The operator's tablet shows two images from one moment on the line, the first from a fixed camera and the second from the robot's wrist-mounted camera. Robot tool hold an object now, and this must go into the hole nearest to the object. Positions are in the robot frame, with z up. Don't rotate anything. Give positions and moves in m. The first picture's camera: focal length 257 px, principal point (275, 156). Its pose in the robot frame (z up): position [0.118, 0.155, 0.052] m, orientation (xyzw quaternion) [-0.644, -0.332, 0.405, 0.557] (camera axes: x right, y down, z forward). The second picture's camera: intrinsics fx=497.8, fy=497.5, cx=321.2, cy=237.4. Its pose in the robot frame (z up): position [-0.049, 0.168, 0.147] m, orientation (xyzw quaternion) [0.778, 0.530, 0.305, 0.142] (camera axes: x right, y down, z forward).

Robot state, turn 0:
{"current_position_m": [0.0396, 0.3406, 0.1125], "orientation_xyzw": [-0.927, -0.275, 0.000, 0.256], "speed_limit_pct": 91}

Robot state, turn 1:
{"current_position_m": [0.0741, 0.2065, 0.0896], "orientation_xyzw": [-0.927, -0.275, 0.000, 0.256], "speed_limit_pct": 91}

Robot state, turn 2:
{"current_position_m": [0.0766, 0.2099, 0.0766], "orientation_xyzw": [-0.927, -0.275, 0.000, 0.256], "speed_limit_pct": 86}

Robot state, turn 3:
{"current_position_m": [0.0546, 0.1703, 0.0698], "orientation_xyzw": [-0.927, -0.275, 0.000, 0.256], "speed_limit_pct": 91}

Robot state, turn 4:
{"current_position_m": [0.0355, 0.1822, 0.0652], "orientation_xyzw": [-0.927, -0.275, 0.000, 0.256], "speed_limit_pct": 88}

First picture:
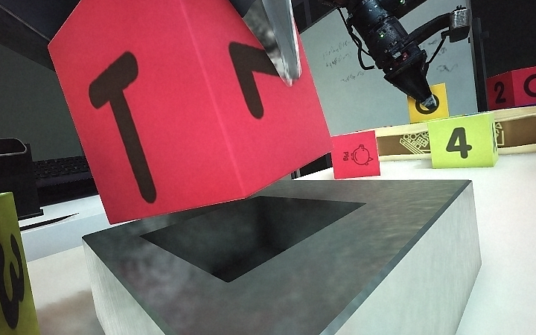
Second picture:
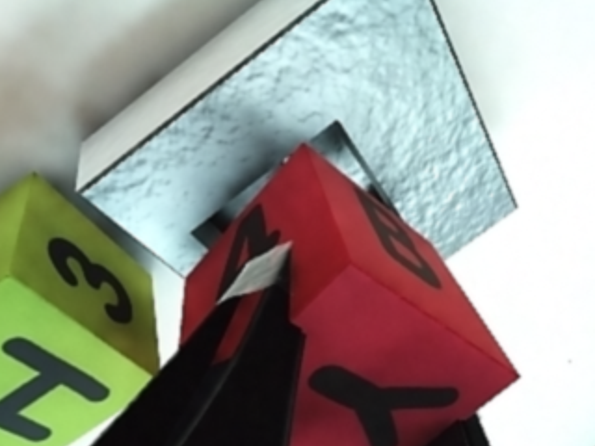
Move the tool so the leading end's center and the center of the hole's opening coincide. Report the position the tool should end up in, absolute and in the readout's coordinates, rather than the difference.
[0.0363, 0.1859, 0.0533]

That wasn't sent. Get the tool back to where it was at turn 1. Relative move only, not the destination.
[0.0386, 0.0243, 0.0244]

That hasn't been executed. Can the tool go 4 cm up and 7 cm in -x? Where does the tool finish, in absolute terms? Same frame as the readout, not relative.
[-0.0345, 0.1822, 0.1052]
